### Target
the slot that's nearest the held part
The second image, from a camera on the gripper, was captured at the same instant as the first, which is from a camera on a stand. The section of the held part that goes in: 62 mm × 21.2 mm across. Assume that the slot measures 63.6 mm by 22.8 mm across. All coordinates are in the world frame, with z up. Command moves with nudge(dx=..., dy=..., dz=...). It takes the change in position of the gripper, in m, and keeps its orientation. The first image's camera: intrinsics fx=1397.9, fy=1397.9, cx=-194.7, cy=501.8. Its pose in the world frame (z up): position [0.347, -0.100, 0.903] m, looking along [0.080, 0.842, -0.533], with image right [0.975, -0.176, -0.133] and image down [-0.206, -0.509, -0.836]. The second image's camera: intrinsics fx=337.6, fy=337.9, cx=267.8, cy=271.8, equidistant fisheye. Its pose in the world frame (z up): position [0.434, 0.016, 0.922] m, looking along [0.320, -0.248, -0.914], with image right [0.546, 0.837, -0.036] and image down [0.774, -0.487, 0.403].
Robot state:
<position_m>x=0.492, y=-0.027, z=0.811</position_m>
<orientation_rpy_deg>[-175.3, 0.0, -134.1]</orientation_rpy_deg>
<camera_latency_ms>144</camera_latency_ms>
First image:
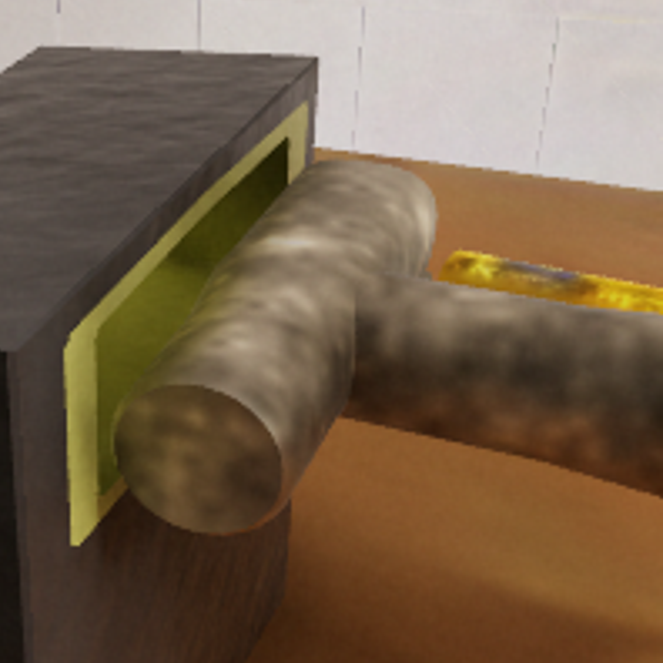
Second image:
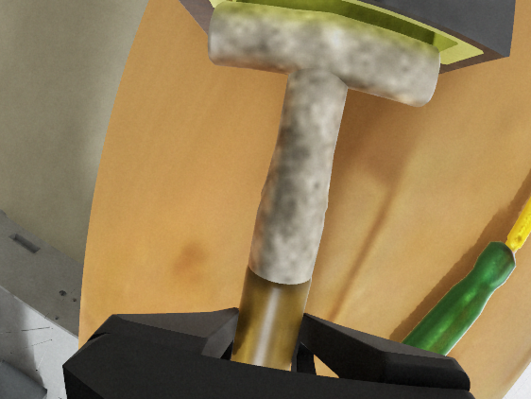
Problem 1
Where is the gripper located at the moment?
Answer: x=0.492, y=-0.027, z=0.811
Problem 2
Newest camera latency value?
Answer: 144 ms
